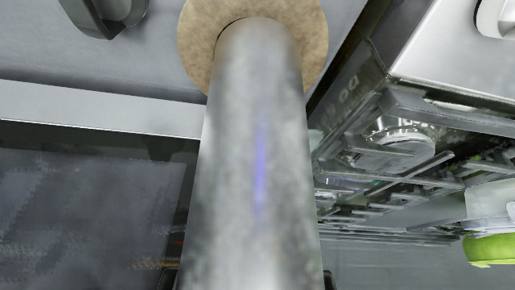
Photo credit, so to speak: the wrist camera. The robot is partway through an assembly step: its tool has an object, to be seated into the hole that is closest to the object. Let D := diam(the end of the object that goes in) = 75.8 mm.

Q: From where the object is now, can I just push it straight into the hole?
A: Not yet. Swing the object's back end 9 deg nearer to the camera, pivoting on its leading end. Move the object 4 mm to the left and 8 mm further from the camera. Then push it straight in.
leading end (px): (257, 58)
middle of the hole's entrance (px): (253, 61)
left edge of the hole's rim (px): (212, 60)
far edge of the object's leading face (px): (256, 87)
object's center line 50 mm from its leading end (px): (255, 102)
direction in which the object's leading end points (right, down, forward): [0.02, -0.90, 0.43]
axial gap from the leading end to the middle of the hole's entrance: 7 mm
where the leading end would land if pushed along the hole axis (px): (257, 53)
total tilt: 9 deg
